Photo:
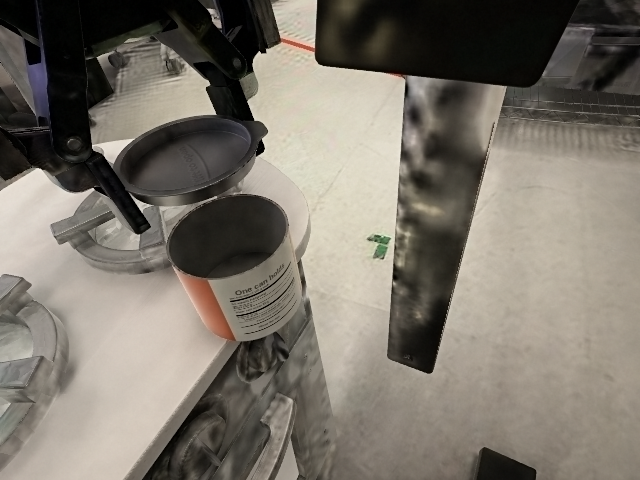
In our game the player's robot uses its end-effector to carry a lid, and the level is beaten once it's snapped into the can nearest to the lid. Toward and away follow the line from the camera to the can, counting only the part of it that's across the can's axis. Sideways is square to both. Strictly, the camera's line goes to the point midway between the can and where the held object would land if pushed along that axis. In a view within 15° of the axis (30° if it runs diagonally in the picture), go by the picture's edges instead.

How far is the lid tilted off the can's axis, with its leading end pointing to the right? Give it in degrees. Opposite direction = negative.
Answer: 0
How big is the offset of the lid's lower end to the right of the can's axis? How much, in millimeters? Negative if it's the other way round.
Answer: -4.3
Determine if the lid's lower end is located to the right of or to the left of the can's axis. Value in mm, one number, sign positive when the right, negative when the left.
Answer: -4.3
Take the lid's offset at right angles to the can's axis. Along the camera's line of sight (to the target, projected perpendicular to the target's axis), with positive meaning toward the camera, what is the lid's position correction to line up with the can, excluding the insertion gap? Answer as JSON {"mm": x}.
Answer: {"mm": 10.0}
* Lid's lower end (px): [192, 164]
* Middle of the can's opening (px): [228, 232]
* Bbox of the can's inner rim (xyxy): [168, 196, 286, 278]
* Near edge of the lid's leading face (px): [205, 200]
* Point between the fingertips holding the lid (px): [205, 195]
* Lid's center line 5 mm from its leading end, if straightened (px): [188, 155]
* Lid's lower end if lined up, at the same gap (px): [205, 172]
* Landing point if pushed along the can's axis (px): [216, 224]
